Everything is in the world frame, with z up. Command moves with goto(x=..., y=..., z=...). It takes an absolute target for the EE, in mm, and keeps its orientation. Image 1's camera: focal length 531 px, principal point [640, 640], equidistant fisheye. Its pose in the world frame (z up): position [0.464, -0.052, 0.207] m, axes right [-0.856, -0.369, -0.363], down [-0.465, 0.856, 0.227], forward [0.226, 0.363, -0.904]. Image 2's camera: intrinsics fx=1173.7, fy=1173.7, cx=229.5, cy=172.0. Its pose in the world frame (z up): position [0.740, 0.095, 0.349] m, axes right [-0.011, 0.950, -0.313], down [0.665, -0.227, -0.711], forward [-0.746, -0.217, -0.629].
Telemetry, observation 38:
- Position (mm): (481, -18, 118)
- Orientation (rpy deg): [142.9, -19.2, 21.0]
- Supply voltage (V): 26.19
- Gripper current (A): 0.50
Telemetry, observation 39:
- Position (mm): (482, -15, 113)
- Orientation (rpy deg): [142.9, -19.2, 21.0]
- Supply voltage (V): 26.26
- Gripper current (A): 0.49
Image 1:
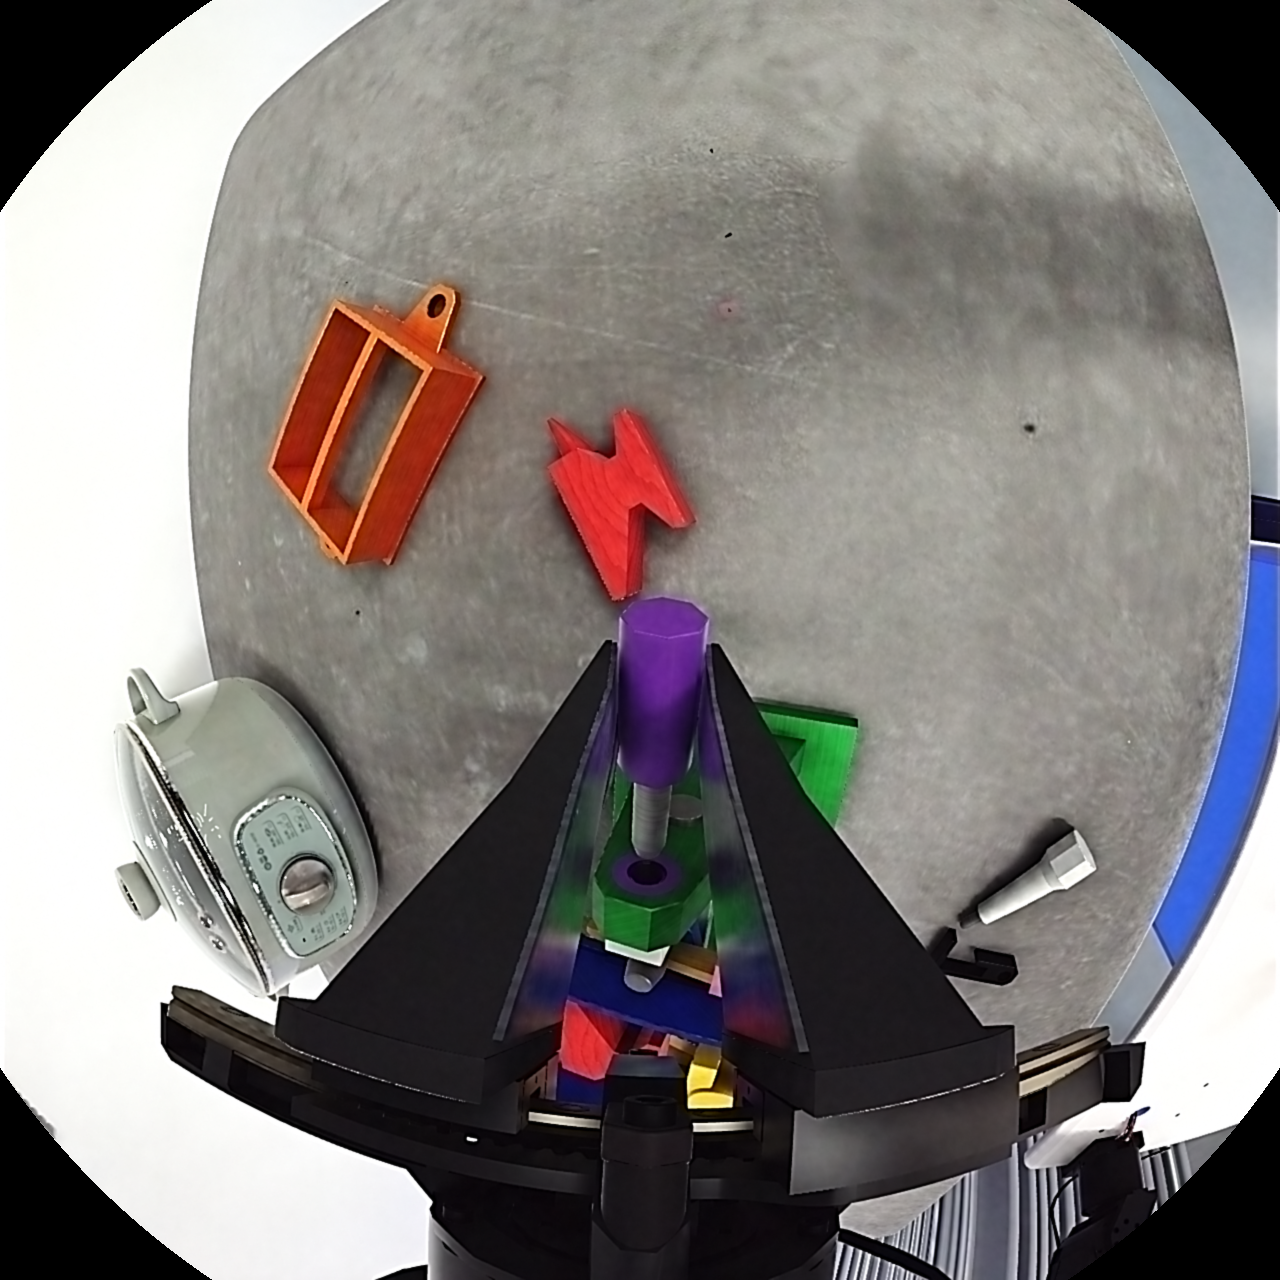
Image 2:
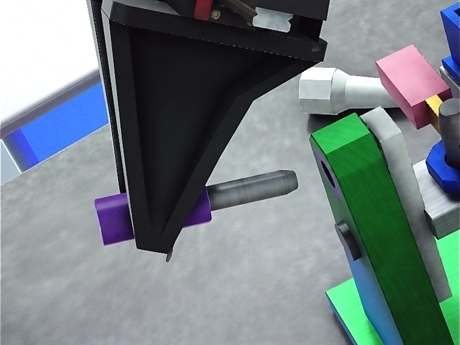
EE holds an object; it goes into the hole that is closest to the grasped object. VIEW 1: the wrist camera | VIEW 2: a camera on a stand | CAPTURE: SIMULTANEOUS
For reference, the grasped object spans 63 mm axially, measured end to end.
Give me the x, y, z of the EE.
(482, -15, 113)
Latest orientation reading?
[142.9, -19.2, 21.0]
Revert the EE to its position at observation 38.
goto(x=481, y=-18, z=118)
